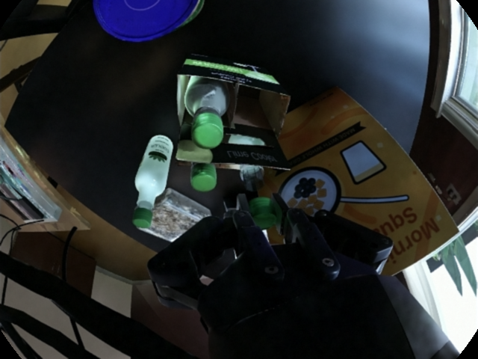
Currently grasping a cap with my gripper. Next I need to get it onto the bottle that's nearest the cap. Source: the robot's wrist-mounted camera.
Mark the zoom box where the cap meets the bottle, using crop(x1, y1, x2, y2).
crop(210, 120, 310, 220)
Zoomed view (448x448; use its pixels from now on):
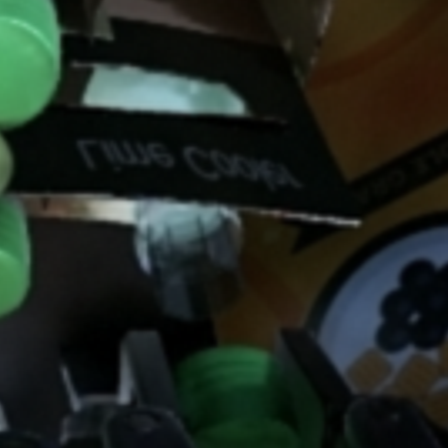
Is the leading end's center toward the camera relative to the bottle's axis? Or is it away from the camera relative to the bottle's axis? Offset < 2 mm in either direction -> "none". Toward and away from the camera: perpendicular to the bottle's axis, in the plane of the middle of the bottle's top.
Toward
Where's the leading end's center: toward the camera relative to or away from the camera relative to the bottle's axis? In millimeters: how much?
Toward, 7.1 mm
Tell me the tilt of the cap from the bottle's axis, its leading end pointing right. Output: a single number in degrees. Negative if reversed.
1
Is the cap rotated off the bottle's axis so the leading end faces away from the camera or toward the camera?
Away
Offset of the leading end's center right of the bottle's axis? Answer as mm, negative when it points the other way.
0.0
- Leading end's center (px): (221, 387)
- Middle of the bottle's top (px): (200, 292)
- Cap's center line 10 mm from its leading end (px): (230, 428)
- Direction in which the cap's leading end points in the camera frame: [-0.08, -0.67, 0.74]
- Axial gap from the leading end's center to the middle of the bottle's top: 31.0 mm
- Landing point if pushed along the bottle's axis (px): (195, 271)
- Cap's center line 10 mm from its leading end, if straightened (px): (231, 430)
